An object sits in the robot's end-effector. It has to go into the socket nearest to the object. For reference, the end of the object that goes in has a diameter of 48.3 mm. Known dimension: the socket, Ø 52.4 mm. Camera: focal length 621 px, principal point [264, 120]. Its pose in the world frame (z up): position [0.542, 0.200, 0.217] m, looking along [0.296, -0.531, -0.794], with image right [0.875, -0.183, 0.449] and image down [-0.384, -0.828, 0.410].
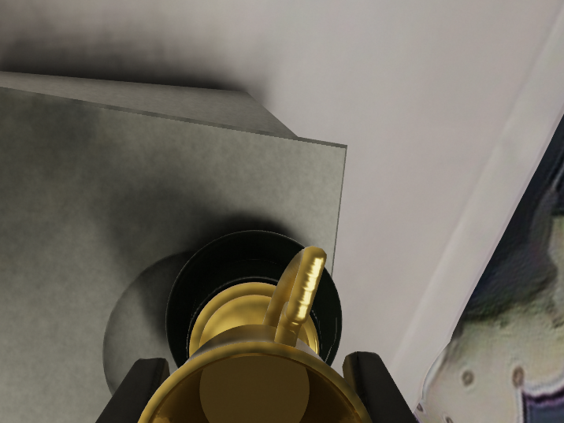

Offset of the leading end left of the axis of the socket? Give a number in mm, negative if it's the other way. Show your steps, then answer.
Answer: Leading end at [254, 319], socket at [199, 344]
Gap along the axis ≈ 7.0 mm
Pushed straight in, it lands at [247, 314]
Its miss has a component of 47.7 px right
Scale that way ≈ 3.48 px/mm
Offset = 47.7 / 3.48 = 13.7 mm
Answer: -13.7
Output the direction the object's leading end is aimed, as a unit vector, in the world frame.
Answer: [0.23, -0.62, -0.75]
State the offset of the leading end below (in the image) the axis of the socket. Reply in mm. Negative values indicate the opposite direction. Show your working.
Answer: Leading end at [254, 319], socket at [199, 344]
Gap along the axis ≈ 7.0 mm
Pushed straight in, it lands at [247, 314]
Its miss has a component of 27.0 px up in the image
Scale that way ≈ 3.65 px/mm
Offset = 27.0 / 3.65 = 7.4 mm
Answer: -7.4
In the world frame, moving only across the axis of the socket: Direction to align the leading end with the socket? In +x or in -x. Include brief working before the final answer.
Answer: Move right ≈ -13.7 mm, along [0.91, -0.35, 0.22]
Move down in the image ≈ 7.4 mm, along [-0.41, -0.77, 0.49]
x: -13.7 × 0.91 + 7.4 × -0.41 = -15.5 mm
Answer: -x
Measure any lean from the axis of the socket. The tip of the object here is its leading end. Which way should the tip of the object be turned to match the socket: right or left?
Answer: Left
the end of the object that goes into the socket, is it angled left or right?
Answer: right
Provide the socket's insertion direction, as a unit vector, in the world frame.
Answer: [0.00, -0.53, -0.85]
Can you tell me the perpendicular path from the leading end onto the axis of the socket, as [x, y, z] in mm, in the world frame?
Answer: [-15.5, -0.9, 0.6]
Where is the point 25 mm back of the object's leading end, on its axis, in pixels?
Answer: [254, 341]
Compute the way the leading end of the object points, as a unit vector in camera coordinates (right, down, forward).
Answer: [-0.02, 0.12, 0.99]
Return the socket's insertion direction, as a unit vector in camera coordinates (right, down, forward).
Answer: [-0.28, 0.09, 0.95]
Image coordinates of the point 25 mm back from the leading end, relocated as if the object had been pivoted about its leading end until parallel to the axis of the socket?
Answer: [282, 341]
